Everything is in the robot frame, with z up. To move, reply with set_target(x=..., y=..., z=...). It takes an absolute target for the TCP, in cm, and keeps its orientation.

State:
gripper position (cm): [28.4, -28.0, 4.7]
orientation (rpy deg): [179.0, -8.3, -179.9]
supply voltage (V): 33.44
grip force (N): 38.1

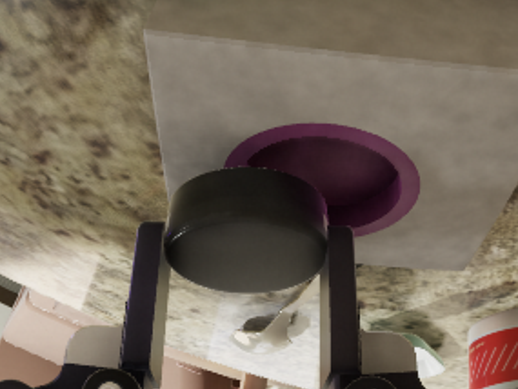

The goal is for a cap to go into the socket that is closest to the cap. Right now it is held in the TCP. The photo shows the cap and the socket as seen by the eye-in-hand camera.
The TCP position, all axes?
[28.4, -28.0, 4.7]

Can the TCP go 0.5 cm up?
set_target(x=28.4, y=-28.0, z=5.2)

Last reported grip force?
38.1 N
